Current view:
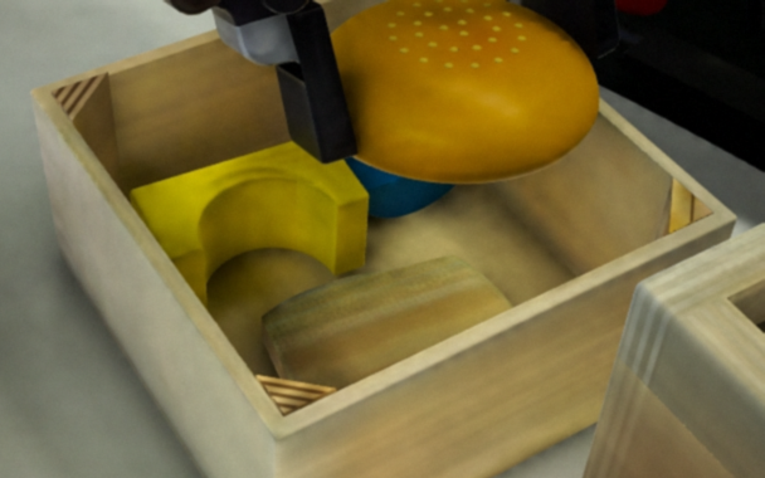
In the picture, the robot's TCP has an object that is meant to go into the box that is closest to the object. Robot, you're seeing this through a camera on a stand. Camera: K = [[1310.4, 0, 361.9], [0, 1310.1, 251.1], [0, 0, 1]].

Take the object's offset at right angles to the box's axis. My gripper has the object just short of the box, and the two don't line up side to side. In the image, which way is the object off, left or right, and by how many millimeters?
Right, 19 mm
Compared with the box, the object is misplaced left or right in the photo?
Right
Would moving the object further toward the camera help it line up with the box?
Yes
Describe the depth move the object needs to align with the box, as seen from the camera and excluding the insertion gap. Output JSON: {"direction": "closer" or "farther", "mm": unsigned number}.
{"direction": "closer", "mm": 3}
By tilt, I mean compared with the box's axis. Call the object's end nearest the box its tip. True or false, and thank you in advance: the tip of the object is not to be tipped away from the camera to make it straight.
False
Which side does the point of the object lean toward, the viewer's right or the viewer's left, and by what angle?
The viewer's right, 2°
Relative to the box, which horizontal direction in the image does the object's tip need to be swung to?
Left
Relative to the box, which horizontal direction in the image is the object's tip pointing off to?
Right
